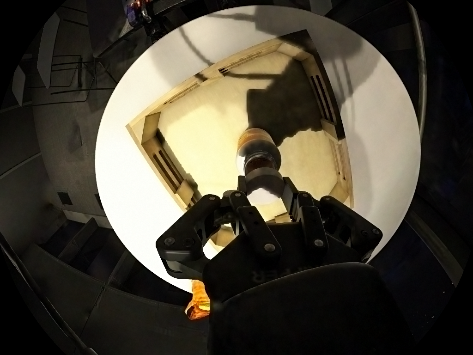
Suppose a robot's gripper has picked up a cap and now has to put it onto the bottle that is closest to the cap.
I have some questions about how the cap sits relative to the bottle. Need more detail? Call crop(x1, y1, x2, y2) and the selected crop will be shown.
crop(220, 120, 320, 220)
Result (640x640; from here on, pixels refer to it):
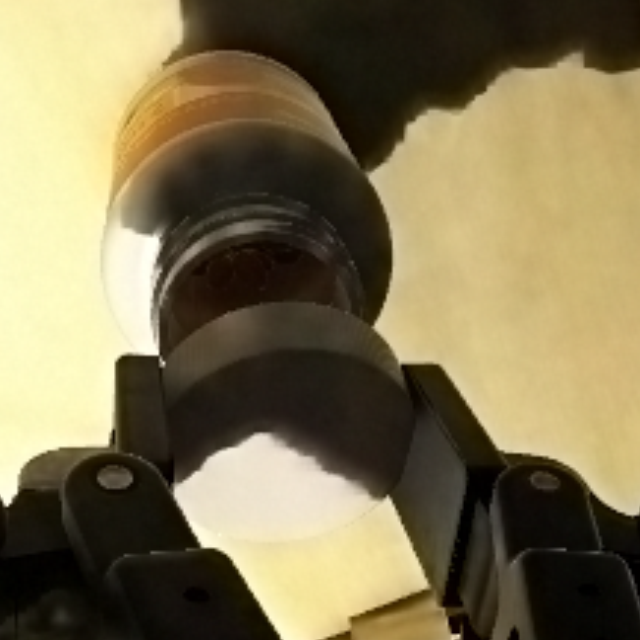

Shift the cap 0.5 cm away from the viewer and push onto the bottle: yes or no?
No. That move goes the wrong way. Tilt the cap's tail end 11.4 deg toward the viewer, pivoting on its leading end. Shift the cap 0.5 cm toward the viewer. Then slide it straight on.
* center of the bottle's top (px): [260, 328]
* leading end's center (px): [277, 406]
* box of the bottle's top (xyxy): [158, 231, 361, 417]
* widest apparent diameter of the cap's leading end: 256 px
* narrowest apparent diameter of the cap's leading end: 193 px
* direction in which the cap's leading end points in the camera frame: [0.00, -0.63, 0.78]
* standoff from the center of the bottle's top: 1.7 cm
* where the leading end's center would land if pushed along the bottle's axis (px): [267, 355]
